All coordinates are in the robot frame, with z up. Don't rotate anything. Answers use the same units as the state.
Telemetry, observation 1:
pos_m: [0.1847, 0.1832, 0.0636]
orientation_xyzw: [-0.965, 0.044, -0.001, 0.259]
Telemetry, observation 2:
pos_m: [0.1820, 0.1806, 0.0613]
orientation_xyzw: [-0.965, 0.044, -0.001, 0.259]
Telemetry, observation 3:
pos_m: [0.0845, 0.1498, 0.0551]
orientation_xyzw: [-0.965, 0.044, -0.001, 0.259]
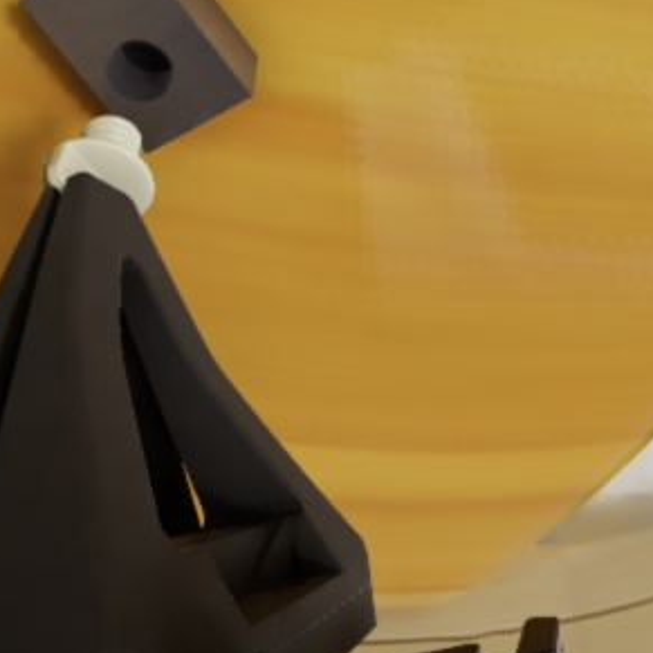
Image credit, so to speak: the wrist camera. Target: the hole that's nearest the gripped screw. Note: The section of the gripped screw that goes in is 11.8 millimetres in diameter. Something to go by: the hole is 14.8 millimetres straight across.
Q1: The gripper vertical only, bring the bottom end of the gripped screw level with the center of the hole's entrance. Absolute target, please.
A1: [0.0845, 0.1498, 0.0381]
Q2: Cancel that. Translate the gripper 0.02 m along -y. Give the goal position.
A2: [0.0845, 0.1298, 0.0551]
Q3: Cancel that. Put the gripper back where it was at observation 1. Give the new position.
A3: [0.1847, 0.1832, 0.0636]
